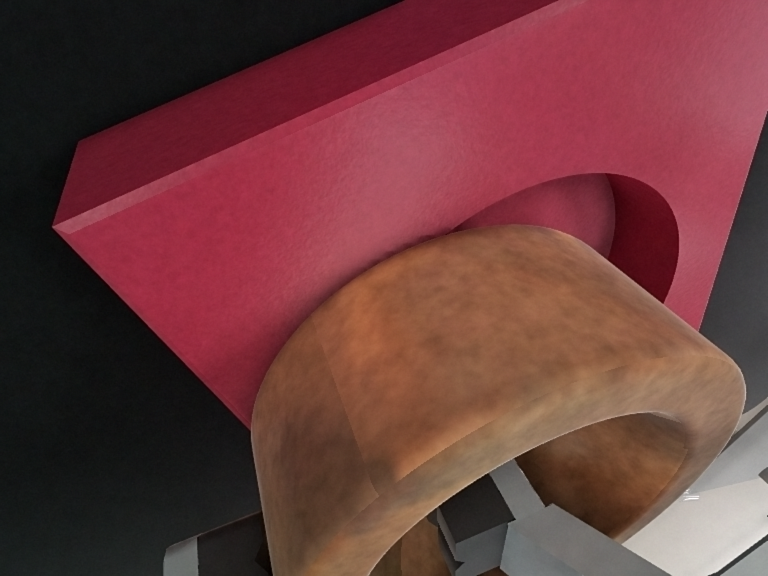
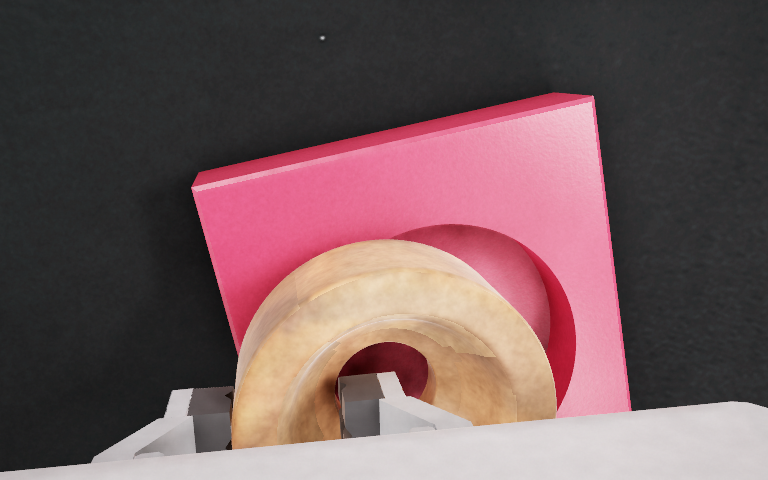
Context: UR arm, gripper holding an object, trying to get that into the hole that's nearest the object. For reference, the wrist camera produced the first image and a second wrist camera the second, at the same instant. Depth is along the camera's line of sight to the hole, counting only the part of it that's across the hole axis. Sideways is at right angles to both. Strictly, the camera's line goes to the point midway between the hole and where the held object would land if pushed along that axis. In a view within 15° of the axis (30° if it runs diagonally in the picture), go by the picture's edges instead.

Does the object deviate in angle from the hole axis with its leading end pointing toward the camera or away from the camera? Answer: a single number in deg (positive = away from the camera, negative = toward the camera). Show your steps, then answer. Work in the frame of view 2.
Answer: Leading end at x=380, y=375
10 mm back along its center line: x=386, y=390
If it were straight, that would be at x=387, y=390
The difference has a component of 0.3 px toward the camera
At about 3.44 px/mm, that's 0.3 / 3.44 = 0.1 mm
Its tail end leans asin(0.1 / 10) = 1° that way, so its leading end points away from the camera
So: 1
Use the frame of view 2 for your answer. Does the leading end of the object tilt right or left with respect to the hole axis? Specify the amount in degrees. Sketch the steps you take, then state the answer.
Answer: Leading end at x=380, y=375
10 mm back along its center line: x=386, y=390
If it were straight, that would be at x=387, y=390
The difference has a component of 0.7 px left
At about 3.82 px/mm, that's 0.7 / 3.82 = 0.2 mm
Its tail end leans asin(0.2 / 10) = 1° that way, so its leading end points right
So: Right, 1°
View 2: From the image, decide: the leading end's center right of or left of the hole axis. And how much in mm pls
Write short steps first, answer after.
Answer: Leading end at x=380, y=375, hole at x=444, y=361
Gap along the axis ≈ 0.8 mm
Pushed straight in, it lands at x=380, y=373
Its miss has a component of 62.6 px left
Scale that way ≈ 3.58 px/mm
Offset = 62.6 / 3.58 = 17.5 mm
So: Left, 17.5 mm
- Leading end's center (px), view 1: x=445, y=388
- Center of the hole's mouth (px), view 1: x=521, y=348
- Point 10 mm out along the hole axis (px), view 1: x=550, y=383
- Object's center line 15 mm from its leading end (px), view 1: x=481, y=449
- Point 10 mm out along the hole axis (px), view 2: x=453, y=375
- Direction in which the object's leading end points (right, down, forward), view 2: [-0.16, -0.23, 0.96]
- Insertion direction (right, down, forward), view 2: [-0.18, -0.23, 0.96]
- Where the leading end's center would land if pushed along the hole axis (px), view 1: x=443, y=385
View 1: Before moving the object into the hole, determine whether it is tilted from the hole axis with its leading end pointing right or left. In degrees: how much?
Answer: Right, 1°
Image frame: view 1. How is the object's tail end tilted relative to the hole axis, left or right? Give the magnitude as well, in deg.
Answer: Left, 1°
